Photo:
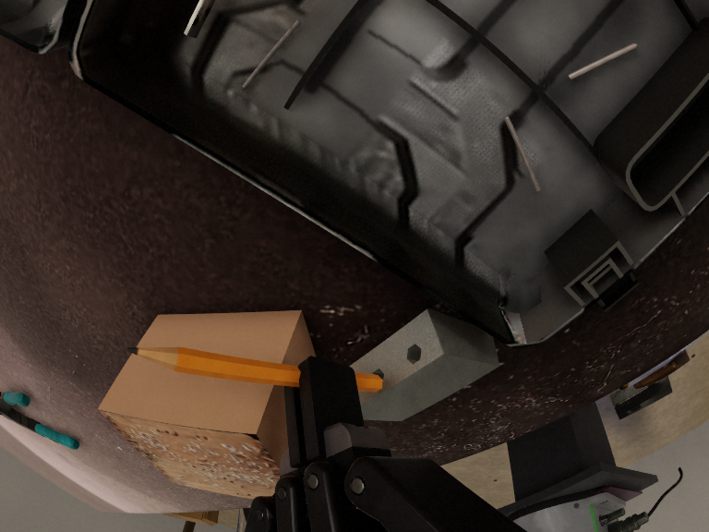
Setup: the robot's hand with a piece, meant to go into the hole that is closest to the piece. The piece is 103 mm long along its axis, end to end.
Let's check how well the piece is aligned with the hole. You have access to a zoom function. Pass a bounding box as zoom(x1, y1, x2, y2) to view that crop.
zoom(340, 340, 440, 440)
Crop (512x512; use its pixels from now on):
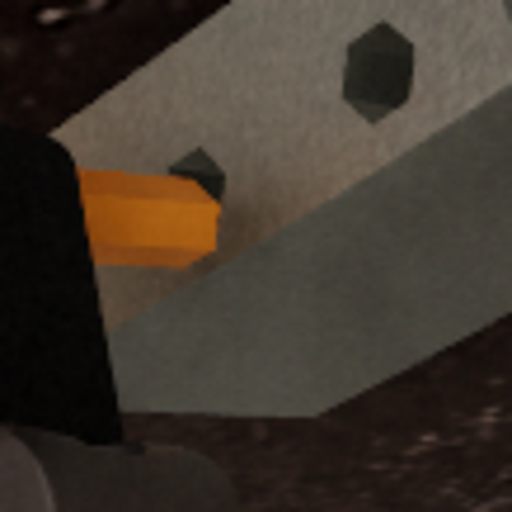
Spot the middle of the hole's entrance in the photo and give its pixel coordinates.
[193, 194]
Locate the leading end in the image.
[188, 223]
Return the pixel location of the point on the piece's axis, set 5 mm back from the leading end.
[148, 220]
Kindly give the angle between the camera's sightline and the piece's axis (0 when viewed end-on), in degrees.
43°
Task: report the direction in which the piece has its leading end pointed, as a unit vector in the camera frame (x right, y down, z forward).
[0.73, 0.27, 0.63]
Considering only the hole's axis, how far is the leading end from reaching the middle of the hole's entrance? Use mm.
7.1 mm
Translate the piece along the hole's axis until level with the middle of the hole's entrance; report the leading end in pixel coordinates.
[246, 231]
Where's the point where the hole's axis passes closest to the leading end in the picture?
[136, 186]
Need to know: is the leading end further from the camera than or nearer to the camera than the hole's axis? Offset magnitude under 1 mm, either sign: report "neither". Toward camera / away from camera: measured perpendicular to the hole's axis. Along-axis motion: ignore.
nearer
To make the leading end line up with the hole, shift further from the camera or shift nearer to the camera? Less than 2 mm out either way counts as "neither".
further
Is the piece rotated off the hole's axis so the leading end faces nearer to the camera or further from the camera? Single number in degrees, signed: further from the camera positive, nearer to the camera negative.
4
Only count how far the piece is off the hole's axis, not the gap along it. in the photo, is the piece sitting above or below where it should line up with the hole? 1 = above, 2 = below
2
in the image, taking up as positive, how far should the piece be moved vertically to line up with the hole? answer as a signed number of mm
+2.6 mm
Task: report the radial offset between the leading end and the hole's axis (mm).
8.0 mm
